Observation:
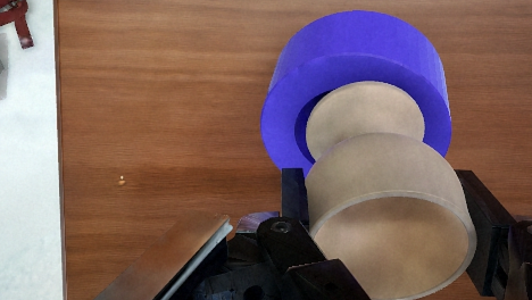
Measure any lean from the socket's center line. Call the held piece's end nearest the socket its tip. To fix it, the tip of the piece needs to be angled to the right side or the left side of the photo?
It needs to be angled to the right side.
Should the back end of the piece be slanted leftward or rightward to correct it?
It should be slanted leftward.
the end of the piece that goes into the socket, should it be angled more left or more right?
right
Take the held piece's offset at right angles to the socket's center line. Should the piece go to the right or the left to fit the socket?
It should go to the left.
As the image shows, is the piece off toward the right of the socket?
Yes
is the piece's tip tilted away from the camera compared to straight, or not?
yes
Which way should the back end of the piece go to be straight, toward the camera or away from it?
Away from the camera, by 1.8°.
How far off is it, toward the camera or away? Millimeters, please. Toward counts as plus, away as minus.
+7.1 mm
